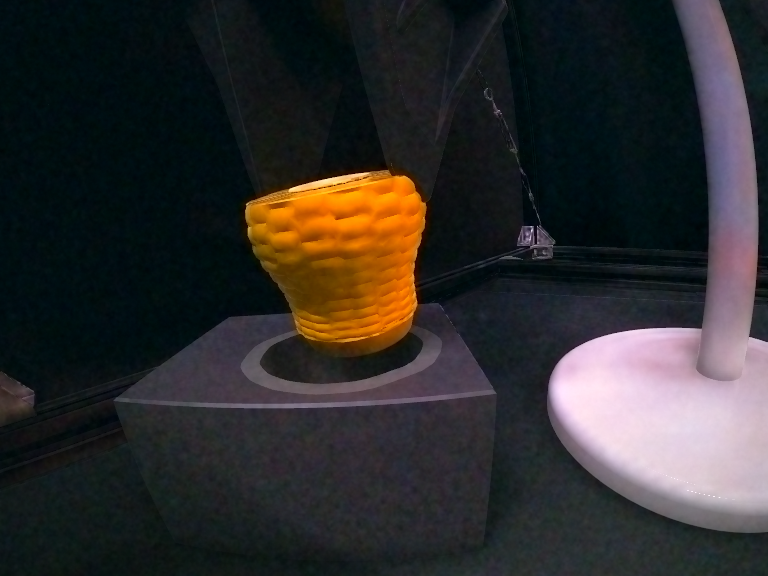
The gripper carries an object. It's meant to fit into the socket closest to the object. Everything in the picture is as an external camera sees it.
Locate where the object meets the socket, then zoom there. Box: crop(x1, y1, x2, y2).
crop(130, 100, 490, 460)
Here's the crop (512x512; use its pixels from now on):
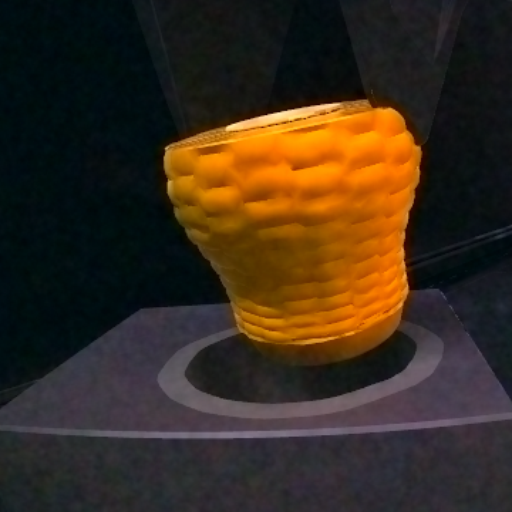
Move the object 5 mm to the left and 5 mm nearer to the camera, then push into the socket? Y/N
No. Swing the object's back end 7 degrees to the right and 10 degrees further from the camera, pivoting on its leading end. Then make that move, and slide it straight in.
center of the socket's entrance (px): (300, 353)
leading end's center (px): (327, 327)
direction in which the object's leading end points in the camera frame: [0.16, 0.92, 0.36]
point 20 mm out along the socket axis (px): (287, 230)
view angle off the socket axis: 70 degrees
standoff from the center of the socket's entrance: 3 mm
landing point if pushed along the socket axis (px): (329, 341)
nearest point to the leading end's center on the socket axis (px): (298, 338)
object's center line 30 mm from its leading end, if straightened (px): (312, 147)
